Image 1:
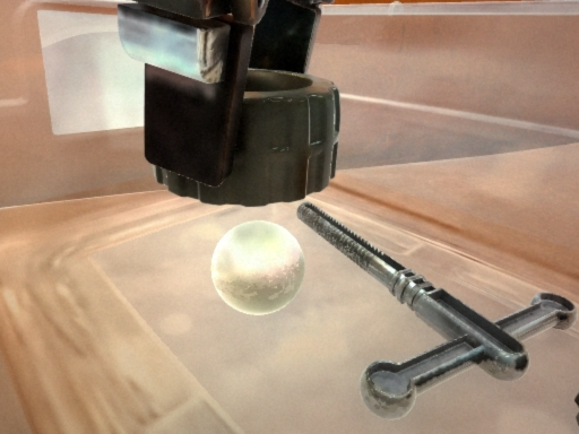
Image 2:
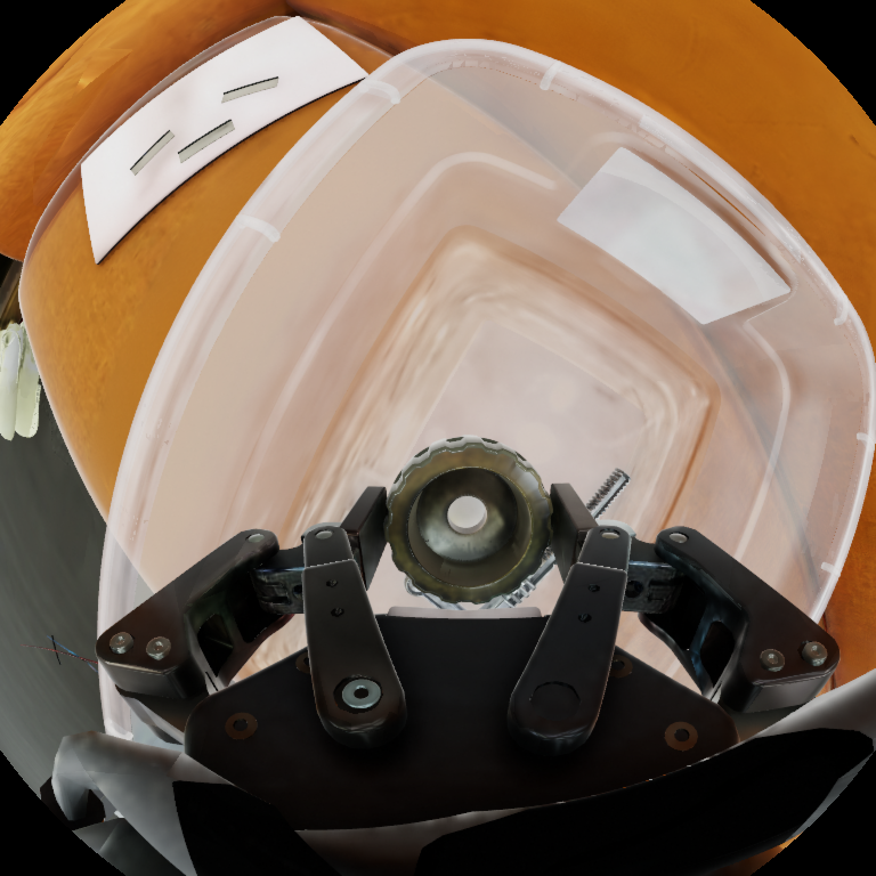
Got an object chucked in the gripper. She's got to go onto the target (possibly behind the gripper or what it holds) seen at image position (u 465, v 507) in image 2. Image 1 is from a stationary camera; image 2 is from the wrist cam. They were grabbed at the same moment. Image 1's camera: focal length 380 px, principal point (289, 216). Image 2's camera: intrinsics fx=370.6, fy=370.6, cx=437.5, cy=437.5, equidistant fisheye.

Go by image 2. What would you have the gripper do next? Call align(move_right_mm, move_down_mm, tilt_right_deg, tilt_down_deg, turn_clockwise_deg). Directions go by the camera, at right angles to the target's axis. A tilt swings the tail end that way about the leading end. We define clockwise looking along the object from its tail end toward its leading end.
align(1.1, 4.9, 0, 1, 0)
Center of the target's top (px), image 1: (259, 227)
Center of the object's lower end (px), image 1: (246, 169)
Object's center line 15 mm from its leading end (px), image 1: (246, 125)
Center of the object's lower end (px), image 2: (465, 509)
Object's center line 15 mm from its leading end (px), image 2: (468, 518)
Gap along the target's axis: 22.8 mm
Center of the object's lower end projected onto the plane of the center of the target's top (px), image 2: (463, 497)
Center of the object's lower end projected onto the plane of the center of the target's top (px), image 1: (246, 226)
